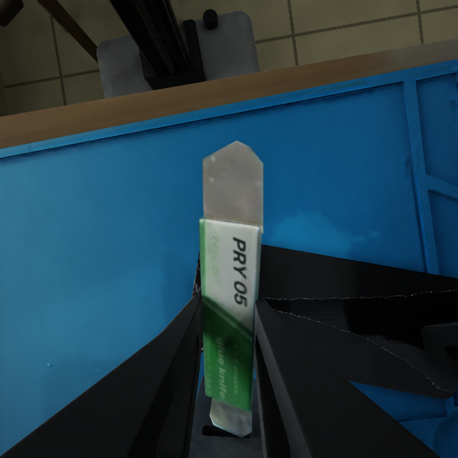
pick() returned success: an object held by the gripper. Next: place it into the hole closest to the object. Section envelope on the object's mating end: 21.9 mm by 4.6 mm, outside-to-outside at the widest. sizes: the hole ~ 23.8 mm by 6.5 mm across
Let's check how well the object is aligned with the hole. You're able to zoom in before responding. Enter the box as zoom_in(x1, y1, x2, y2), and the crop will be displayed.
zoom_in(130, 198, 390, 458)
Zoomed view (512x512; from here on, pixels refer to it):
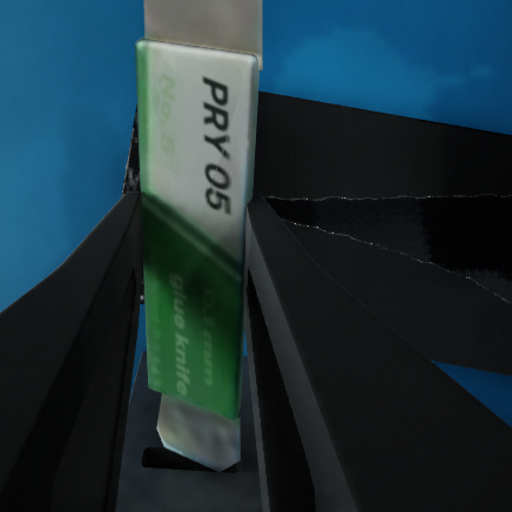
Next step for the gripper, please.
Swing the object's rear end 14 degrees to the far side, pivoting on its leading end. Twist it 16 degrees counterclockwise, as seen from its rear end. Shift the object 2 mm to the far side. Then guide it straight in.
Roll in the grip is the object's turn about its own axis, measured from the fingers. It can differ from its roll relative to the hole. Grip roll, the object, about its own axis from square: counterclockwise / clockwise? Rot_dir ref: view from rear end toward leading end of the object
clockwise
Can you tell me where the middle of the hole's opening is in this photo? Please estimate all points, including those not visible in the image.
(192, 459)
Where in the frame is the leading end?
(194, 461)
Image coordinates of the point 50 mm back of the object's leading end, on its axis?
(199, 281)
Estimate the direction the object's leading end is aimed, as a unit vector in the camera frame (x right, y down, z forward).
[-0.02, 0.96, 0.30]
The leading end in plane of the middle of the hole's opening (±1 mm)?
yes
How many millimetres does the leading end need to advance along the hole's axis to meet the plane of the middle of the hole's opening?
1 mm
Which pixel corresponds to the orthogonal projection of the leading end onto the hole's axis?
(192, 455)
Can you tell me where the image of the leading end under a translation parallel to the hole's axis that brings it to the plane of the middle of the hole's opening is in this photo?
(194, 465)
